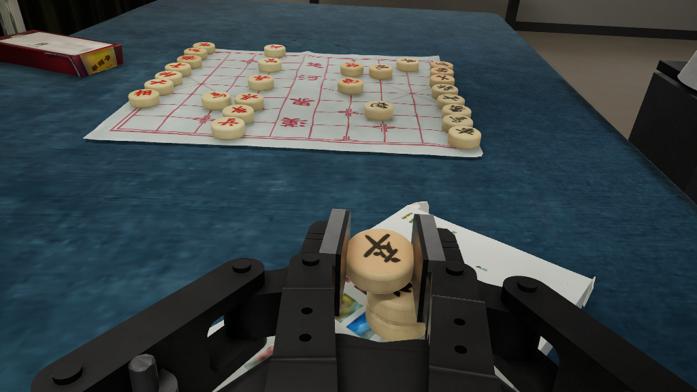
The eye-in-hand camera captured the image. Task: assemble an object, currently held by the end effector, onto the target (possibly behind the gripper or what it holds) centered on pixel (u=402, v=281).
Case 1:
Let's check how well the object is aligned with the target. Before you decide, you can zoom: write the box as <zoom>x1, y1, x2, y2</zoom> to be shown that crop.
<zoom>290, 180, 490, 380</zoom>
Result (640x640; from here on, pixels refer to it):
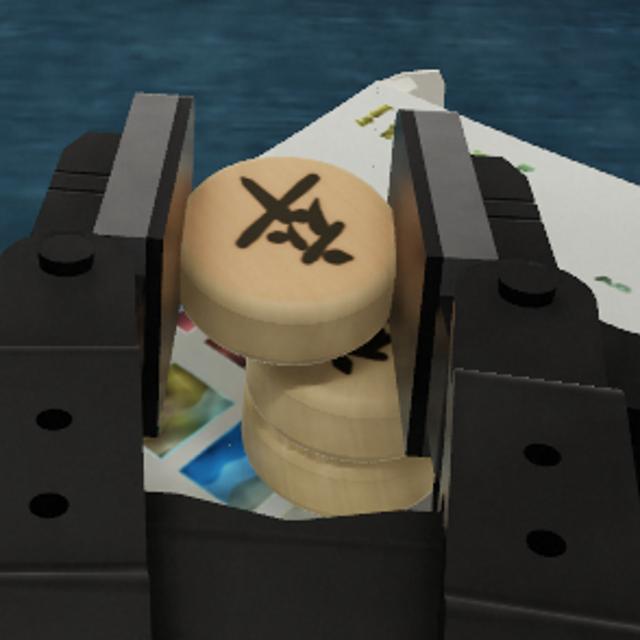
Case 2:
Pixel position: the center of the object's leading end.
(284, 286)
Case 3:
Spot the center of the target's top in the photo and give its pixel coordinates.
(359, 325)
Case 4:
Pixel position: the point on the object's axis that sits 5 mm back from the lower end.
(287, 255)
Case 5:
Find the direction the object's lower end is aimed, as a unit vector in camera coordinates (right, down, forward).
[-0.01, 0.79, 0.61]
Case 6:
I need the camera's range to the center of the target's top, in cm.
17.9 cm
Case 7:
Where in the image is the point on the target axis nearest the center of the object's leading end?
(363, 294)
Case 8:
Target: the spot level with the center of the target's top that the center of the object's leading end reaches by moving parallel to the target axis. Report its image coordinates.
(282, 317)
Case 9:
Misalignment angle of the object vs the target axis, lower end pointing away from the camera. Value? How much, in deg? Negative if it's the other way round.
6
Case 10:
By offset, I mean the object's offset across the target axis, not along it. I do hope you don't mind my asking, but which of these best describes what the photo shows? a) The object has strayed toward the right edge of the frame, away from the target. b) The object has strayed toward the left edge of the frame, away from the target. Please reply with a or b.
b
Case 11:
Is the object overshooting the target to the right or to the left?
left
